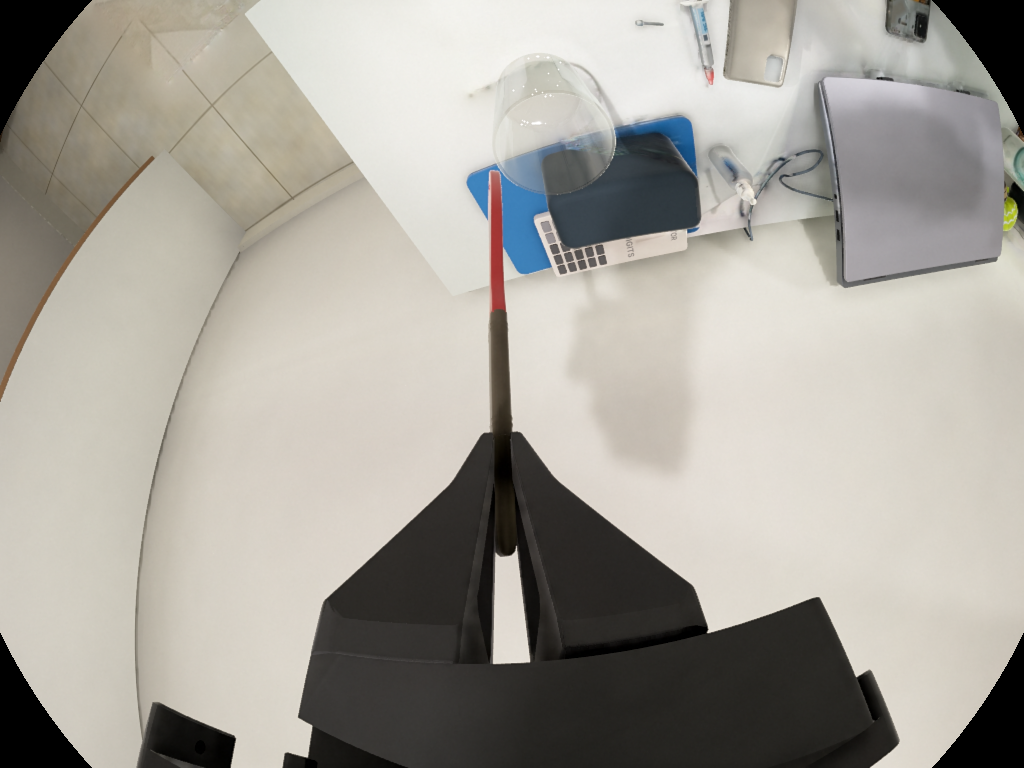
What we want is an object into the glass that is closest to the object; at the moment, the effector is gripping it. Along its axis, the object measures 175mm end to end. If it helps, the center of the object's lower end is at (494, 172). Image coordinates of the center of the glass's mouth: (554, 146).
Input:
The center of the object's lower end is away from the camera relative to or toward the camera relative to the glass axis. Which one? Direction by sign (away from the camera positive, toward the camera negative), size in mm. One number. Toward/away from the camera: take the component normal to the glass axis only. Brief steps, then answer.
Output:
Leading end at (494, 172), glass at (554, 146)
Gap along the axis ≈ 64.7 mm
Pushed straight in, it lands at (495, 125)
Its miss has a component of 27.7 px toward the camera
Scale that way ≈ 1.31 px/mm
Offset = 27.7 / 1.31 = 21.1 mm
Answer: -21.1
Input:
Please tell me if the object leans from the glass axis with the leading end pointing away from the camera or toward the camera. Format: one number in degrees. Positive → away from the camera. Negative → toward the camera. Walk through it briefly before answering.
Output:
Leading end at (494, 172)
50 mm back along its center line: (495, 233)
If it were straight, that would be at (493, 230)
The difference has a component of 3.8 px away from the camera
At about 1.82 px/mm, that's 3.8 / 1.82 = 2.1 mm
Its rear end leans asin(2.1 / 50) = 2° that way, so its leading end points toward the camera
Answer: -2
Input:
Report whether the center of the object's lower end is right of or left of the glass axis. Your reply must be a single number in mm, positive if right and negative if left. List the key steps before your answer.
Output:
Leading end at (494, 172), glass at (554, 146)
Gap along the axis ≈ 64.7 mm
Pushed straight in, it lands at (495, 125)
Its miss has a component of 56.4 px left
Scale that way ≈ 1.54 px/mm
Offset = 56.4 / 1.54 = 36.6 mm
Answer: -36.6
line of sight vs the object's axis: 32 degrees
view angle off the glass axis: 27 degrees
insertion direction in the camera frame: [-0.03, -0.87, 0.49]
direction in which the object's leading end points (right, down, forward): [-0.04, -0.89, 0.45]
